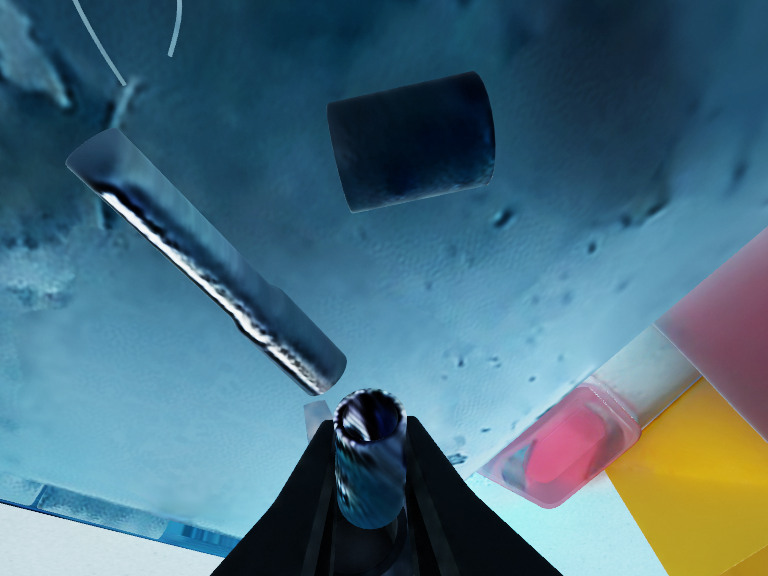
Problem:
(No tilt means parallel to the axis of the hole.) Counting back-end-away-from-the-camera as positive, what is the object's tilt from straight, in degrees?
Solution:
-4 degrees
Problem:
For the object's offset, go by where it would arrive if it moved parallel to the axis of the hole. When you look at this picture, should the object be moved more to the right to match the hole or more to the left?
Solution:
left
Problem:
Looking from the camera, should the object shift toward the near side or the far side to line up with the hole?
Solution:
Near side
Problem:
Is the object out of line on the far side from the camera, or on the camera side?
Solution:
On the far side from the camera, 5.7 mm.
